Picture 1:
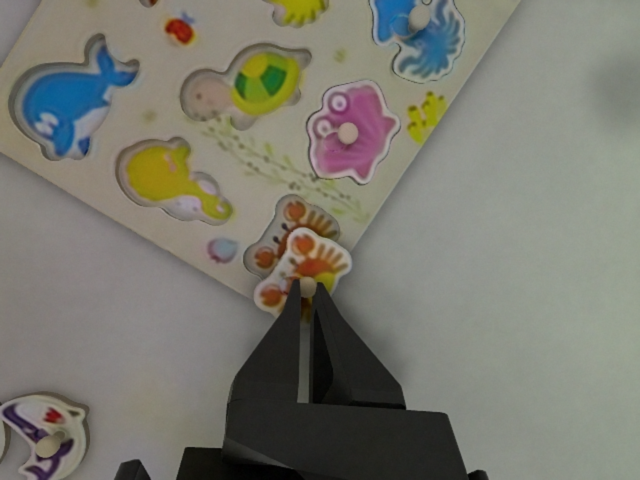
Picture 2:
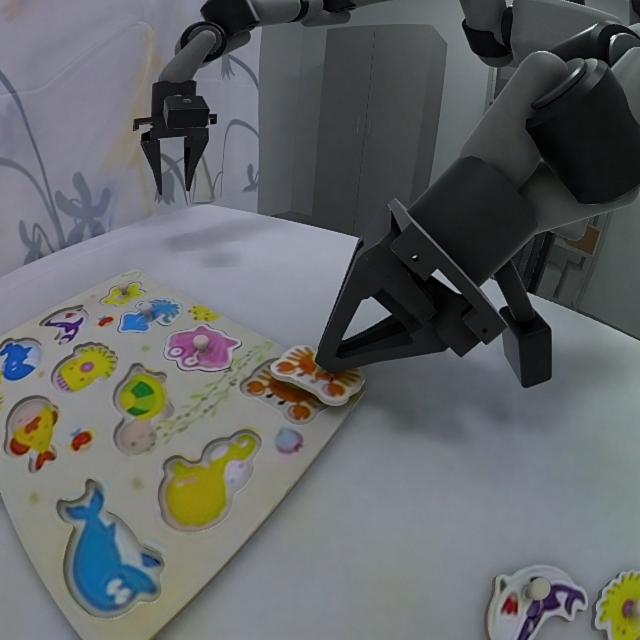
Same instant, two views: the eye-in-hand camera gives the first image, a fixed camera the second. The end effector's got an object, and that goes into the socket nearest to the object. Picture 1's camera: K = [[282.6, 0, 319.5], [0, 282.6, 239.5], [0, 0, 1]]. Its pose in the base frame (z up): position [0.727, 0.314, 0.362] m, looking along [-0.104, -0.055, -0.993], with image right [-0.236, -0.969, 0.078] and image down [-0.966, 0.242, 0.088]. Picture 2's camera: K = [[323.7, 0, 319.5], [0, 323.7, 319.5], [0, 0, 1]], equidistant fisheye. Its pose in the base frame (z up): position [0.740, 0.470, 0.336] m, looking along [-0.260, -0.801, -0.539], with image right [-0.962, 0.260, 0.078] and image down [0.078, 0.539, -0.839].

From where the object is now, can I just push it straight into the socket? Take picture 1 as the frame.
Not yet. Tilt the object's tail end 5° to the left and 3° toward the top of the picture, pivoting on its leading end. Shift the object 7.1 mm to the left and 19.5 mm toward the top of the picture. Then guide it straight in.
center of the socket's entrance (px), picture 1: [291, 245]
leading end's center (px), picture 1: [302, 278]
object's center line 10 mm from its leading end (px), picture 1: [304, 283]
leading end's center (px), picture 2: [317, 374]
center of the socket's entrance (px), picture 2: [287, 388]
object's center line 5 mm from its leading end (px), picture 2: [318, 368]
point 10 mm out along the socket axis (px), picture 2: [287, 377]
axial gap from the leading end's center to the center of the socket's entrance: 7.2 mm
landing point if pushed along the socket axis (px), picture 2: [317, 382]
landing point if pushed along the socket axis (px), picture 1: [302, 275]
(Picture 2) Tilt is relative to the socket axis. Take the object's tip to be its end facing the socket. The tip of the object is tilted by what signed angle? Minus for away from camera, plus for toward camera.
+5°
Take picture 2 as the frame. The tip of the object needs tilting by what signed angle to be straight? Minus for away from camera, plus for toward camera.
-5°
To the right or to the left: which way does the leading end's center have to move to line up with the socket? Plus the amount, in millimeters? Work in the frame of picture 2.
19.3 mm left
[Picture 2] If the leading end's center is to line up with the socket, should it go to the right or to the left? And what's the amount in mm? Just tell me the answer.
19.3 mm left
